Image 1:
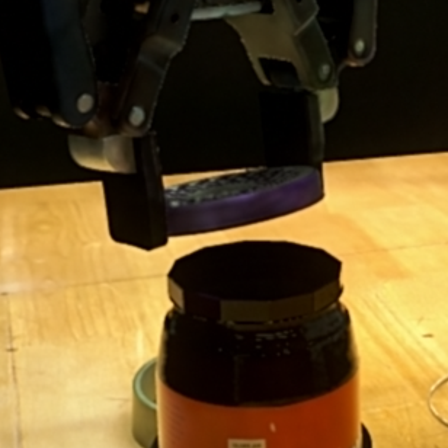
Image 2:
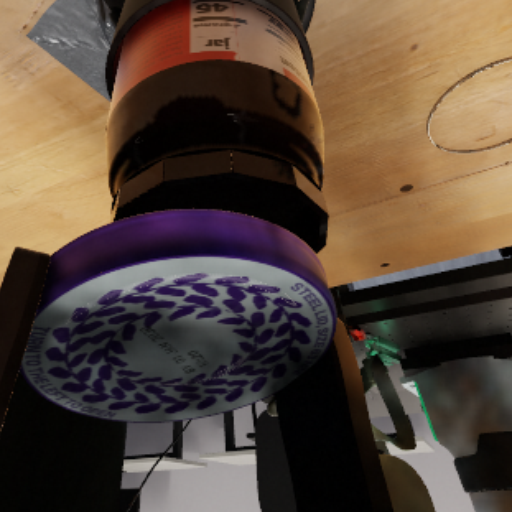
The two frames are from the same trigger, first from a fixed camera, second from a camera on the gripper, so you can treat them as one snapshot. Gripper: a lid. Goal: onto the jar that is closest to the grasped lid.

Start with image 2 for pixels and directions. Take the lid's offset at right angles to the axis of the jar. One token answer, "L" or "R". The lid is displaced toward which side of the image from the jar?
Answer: L
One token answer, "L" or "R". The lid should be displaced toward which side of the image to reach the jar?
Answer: R
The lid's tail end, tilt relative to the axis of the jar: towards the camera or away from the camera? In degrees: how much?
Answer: 11° towards
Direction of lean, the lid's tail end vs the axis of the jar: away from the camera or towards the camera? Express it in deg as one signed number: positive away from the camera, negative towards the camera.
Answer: -11
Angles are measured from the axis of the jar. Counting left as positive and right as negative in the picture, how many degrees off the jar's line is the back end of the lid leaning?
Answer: -6°
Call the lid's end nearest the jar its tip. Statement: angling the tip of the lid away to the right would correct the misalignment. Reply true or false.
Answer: true
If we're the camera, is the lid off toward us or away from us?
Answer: toward us
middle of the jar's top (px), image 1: (255, 268)
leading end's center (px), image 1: (225, 214)
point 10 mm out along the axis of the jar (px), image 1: (254, 240)
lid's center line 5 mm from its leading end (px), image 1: (222, 199)
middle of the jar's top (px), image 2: (218, 243)
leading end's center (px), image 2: (179, 316)
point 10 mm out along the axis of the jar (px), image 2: (220, 277)
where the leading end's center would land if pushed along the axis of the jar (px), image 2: (181, 231)
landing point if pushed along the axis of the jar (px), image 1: (228, 276)
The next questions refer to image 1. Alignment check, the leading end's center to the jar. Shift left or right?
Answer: right
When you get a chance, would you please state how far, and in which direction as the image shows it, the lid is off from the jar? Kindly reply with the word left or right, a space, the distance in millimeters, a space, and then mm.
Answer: left 9 mm
